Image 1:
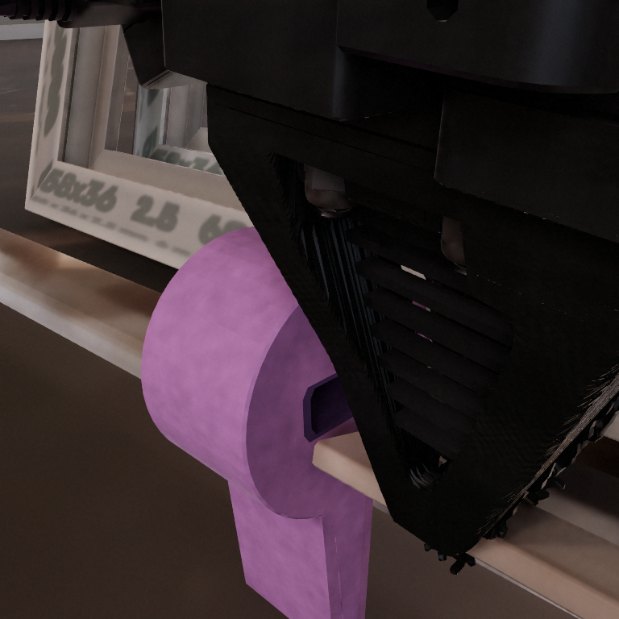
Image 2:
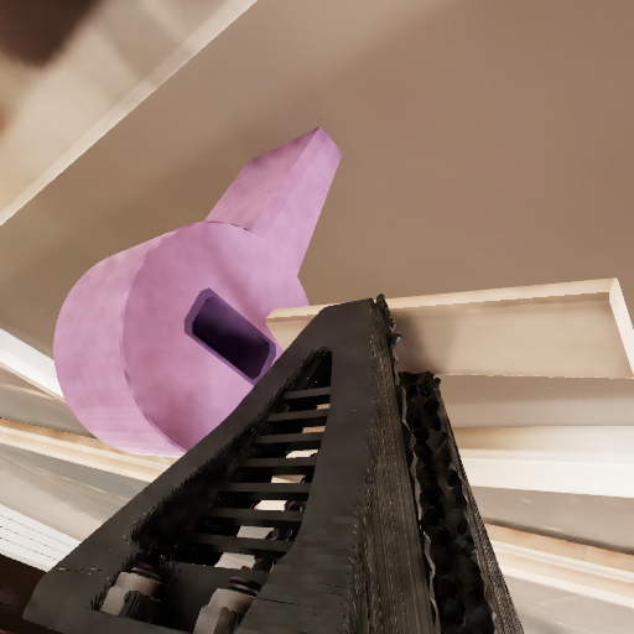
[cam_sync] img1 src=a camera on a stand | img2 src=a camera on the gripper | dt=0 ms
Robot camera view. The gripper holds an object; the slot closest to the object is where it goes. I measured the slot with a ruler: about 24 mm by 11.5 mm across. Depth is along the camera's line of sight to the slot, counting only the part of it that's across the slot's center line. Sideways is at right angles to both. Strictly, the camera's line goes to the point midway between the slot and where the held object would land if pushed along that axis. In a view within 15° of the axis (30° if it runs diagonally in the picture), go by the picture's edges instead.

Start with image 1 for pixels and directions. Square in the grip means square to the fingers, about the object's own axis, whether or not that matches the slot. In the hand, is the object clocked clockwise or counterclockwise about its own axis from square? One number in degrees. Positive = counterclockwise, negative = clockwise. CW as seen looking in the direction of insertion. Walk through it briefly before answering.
Across its leading end, its midline runs from [342, 459] to [346, 434]
Square in the fingers, that would run from [345, 458] to [343, 435]
So it's rolled about 16° clockwise
=> -16

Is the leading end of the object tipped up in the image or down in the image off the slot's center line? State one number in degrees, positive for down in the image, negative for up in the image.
1

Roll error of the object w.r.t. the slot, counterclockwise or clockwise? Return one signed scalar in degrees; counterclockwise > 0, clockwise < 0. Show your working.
Across its leading end, its midline runs from [342, 459] to [346, 434]
Matched to the slot, that would run from [345, 458] to [343, 435]
So it's rolled about 15° clockwise
=> -15

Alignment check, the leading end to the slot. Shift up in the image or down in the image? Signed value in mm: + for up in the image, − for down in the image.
10.8

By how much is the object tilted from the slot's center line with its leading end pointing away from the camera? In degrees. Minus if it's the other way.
4

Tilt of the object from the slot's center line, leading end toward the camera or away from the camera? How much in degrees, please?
Away, 4°

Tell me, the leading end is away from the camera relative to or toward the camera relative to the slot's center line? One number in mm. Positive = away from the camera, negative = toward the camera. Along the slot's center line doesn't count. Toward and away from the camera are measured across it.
-4.1

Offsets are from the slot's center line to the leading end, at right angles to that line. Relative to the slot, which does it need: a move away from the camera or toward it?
away
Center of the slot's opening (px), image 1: [349, 393]
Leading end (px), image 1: [344, 446]
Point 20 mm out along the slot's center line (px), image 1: [421, 427]
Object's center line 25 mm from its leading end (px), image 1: [439, 496]
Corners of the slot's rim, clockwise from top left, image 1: [310, 390], [384, 351], [383, 394], [311, 437]
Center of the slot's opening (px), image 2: [233, 338]
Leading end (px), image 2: [287, 340]
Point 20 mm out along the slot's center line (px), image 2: [286, 330]
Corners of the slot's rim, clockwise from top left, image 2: [209, 292], [272, 346], [255, 382], [188, 330]
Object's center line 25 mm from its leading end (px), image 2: [361, 338]
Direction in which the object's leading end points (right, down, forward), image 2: [-0.71, 0.05, 0.70]
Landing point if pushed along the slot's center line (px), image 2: [267, 343]
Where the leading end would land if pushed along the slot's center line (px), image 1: [317, 432]

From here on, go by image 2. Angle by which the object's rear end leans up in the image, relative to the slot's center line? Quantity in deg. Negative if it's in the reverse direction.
-4

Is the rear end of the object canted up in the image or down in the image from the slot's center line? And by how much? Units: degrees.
Down, 4°
